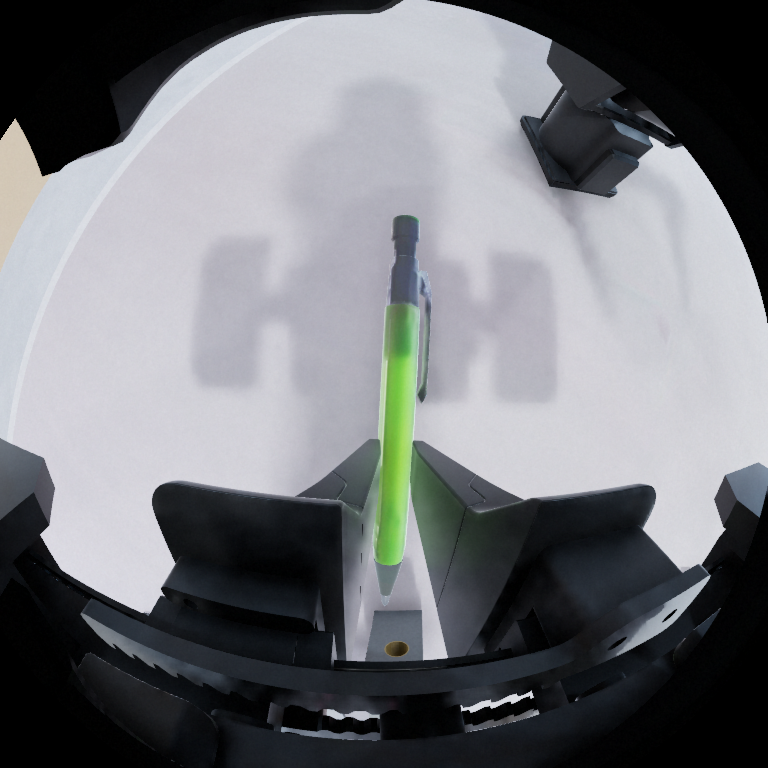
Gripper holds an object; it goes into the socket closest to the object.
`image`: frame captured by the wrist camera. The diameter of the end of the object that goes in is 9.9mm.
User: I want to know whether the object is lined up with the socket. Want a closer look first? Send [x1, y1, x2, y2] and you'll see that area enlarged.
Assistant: [290, 510, 470, 690]
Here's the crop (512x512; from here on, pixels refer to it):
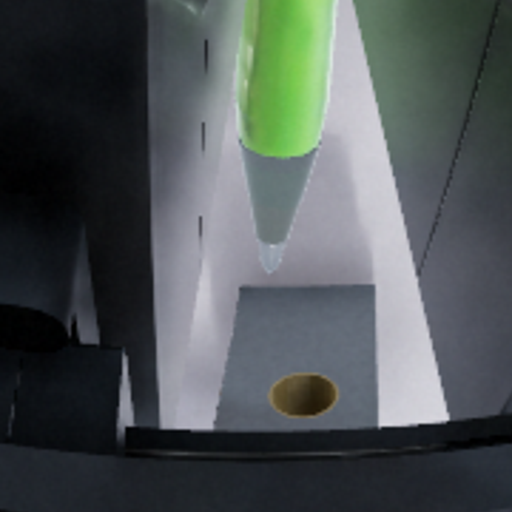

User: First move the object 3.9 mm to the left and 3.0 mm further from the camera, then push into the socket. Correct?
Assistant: No. That move goes the wrong way. Swing the object's rear end 6° to the left and 2° further from the camera, pivoting on its leading end. Move the object 3.9 mm to the right and 3.0 mm further from the camera. Then guide it straight in.

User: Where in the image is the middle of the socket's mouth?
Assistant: [303, 395]

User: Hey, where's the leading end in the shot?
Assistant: [269, 274]

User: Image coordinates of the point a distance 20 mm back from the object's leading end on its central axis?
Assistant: [277, 171]

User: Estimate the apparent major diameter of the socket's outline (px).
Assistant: 65 px

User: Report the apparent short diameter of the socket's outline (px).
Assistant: 42 px

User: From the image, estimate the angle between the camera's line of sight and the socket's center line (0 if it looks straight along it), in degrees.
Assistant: 43°

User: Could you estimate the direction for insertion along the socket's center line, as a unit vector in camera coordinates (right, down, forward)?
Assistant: [0.06, 1.00, -0.03]

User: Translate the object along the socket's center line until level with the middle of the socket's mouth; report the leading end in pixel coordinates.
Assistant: [281, 408]
